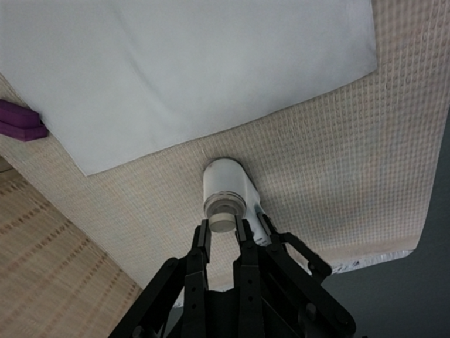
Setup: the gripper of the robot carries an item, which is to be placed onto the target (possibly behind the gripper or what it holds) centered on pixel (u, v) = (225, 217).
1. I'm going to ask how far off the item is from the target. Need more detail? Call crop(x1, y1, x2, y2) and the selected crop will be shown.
crop(180, 180, 280, 280)
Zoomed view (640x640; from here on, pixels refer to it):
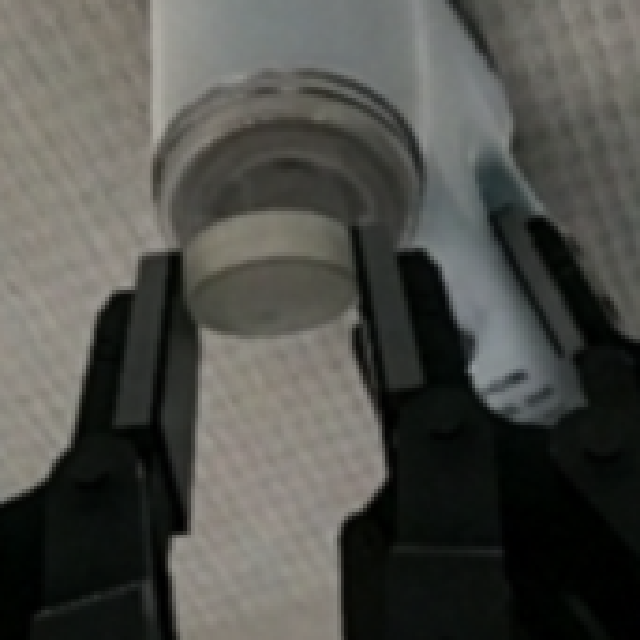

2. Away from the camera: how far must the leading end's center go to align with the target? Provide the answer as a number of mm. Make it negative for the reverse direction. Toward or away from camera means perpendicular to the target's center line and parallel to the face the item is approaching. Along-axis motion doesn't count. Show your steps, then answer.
Leading end at (269, 255), target at (288, 240)
Gap along the axis ≈ 12.6 mm
Pushed straight on, it lands at (270, 206)
Its miss has a component of 34.1 px towards the camera
Scale that way ≈ 4.13 px/mm
Offset = 34.1 / 4.13 = 8.3 mm
=> +8.3

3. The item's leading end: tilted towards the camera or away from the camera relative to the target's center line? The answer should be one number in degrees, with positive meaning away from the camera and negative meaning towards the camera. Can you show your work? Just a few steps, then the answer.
If it were straight, the item would be seen about 43° from end-on
It's seen about 63° from end-on
Its back end leans 63 - 43 = 20° away from the camera, so its leading end points towards the camera
=> -20

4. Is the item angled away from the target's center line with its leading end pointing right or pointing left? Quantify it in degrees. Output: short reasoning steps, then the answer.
Leading end at (269, 255)
10 mm back along its center line: (274, 310)
If it were straight, that would be at (268, 298)
The difference has a component of 5.9 px right
At about 5.96 px/mm, that's 5.9 / 5.96 = 1.0 mm
Its back end leans asin(1.0 / 10) = 6° that way, so its leading end points left
=> Left, 6°

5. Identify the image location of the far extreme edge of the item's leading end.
(267, 294)

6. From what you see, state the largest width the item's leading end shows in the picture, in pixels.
171 px

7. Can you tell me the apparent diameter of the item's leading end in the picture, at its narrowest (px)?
84 px

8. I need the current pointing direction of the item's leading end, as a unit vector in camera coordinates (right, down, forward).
[-0.10, -0.69, 0.72]

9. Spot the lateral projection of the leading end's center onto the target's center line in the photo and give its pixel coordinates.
(289, 290)
